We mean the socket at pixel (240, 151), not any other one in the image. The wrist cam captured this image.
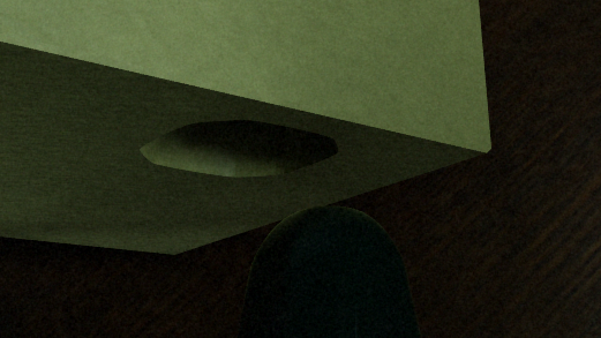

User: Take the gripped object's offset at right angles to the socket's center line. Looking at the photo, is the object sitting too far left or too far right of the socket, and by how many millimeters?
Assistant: Too far right, 9.3 mm
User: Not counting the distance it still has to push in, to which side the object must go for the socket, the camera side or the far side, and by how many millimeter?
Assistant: To the far side, 12.1 mm.
